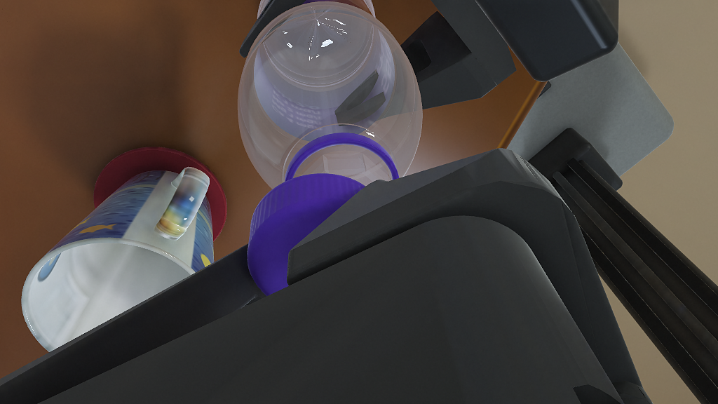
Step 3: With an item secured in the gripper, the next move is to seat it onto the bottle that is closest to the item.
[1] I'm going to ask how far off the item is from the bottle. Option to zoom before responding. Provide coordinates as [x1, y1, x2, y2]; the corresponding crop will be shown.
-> [160, 70, 460, 370]
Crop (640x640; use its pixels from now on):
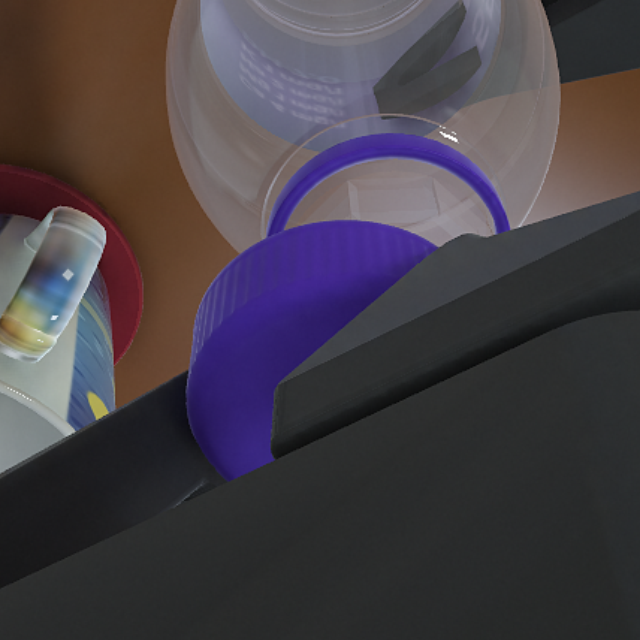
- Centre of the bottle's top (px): [396, 303]
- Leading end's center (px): [340, 339]
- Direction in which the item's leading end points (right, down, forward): [-0.12, -0.59, 0.80]
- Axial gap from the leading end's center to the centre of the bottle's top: 8.8 mm
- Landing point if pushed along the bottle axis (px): [337, 296]
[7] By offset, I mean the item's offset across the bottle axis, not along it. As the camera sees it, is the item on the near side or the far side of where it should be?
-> the near side
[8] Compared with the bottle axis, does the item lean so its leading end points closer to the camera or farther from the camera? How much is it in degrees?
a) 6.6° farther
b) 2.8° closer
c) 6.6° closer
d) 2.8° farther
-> c
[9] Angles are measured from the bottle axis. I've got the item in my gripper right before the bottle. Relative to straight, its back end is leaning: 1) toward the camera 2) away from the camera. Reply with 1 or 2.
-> 2
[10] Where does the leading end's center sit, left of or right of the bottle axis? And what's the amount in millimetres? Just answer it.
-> Left, 6.3 mm
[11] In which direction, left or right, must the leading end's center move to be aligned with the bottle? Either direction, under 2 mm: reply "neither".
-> Right
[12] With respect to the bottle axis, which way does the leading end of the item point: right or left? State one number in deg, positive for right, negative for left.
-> -0.6
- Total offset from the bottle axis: 6.5 mm
